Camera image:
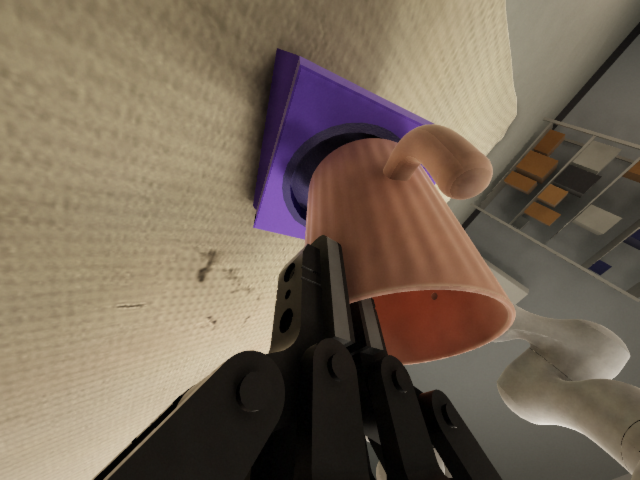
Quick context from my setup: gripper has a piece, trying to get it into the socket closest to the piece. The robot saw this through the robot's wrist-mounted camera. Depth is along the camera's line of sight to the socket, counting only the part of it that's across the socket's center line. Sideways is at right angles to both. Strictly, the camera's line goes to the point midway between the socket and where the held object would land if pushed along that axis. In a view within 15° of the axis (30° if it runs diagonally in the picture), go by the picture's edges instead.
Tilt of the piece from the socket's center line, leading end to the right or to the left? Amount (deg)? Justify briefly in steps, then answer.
Leading end at (363, 192)
50 mm back along its center line: (377, 248)
If it were straight, that would be at (382, 247)
The difference has a component of 5.6 px to the left
At about 1.94 px/mm, that's 5.6 / 1.94 = 2.9 mm
Its back end leans asin(2.9 / 50) = 3° that way, so its leading end points to the right
Answer: right, 3°
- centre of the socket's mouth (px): (347, 191)
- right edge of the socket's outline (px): (406, 171)
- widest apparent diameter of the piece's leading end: 115 px
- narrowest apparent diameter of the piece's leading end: 90 px
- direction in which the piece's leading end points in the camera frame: [-0.02, -0.74, 0.68]
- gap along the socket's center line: 5.7 mm
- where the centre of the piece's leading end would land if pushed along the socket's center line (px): (362, 187)
